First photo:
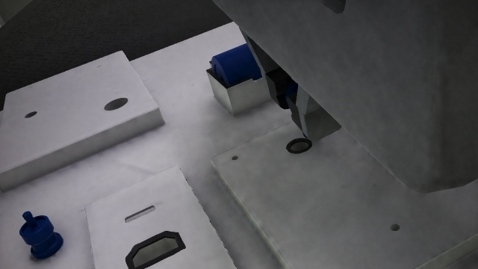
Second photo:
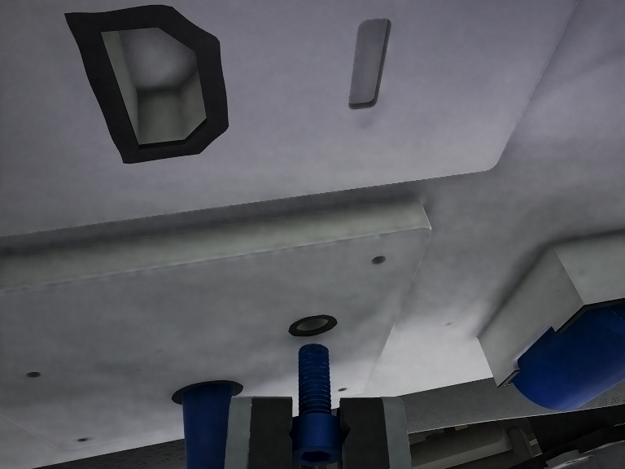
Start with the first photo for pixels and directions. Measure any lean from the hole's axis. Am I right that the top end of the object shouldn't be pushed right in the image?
No
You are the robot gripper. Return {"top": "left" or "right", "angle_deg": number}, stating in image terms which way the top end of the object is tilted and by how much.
{"top": "left", "angle_deg": 4}
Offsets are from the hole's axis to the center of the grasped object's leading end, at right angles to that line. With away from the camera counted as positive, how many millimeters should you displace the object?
-2.8 mm
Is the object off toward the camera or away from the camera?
away from the camera
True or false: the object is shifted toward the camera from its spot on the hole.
False
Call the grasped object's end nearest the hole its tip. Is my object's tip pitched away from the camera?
Yes.
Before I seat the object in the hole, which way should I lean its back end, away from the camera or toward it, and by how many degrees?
Away from the camera, by 13 degrees.
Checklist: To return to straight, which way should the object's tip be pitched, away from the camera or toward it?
The tip should be pitched 13° toward the camera.
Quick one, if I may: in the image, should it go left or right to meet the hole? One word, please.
left
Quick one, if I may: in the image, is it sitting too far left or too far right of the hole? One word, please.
right
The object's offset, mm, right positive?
7.2 mm
